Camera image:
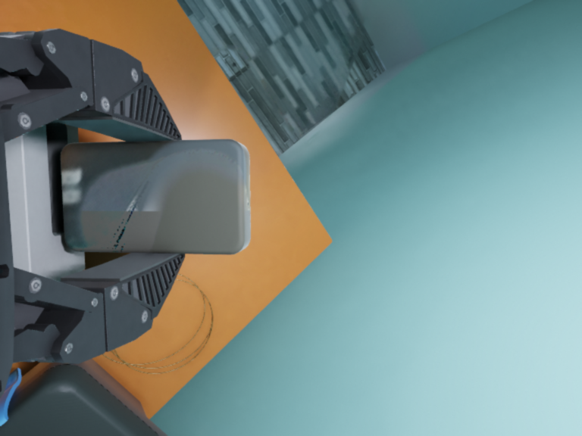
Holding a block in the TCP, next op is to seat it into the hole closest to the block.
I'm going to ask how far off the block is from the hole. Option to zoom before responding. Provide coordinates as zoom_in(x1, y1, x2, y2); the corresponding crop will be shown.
zoom_in(0, 50, 330, 380)
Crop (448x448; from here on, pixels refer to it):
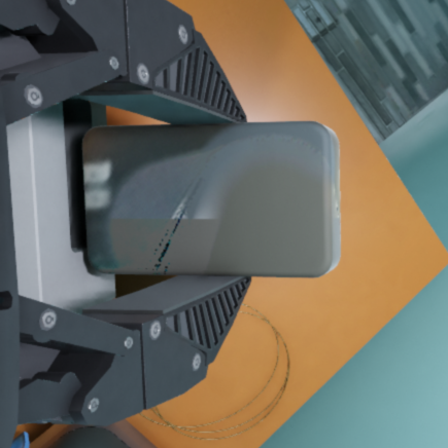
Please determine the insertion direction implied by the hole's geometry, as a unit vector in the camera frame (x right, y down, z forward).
[-0.99, 0.02, -0.14]
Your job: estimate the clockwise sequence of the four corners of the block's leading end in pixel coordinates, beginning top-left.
(78, 133), (110, 138), (116, 260), (85, 266)
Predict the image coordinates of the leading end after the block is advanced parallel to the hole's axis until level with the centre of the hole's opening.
(84, 200)
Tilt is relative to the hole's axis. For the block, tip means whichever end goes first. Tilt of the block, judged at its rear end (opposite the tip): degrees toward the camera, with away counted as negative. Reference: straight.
15.5°
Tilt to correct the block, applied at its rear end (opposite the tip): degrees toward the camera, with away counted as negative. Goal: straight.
-15.5°
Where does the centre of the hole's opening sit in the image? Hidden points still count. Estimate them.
(81, 173)
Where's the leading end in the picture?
(98, 200)
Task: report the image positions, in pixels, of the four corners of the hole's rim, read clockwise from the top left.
(61, 89), (90, 100), (98, 247), (71, 253)
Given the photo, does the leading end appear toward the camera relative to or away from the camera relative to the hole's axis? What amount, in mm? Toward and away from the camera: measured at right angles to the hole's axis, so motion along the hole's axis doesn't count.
away, 1.3 mm
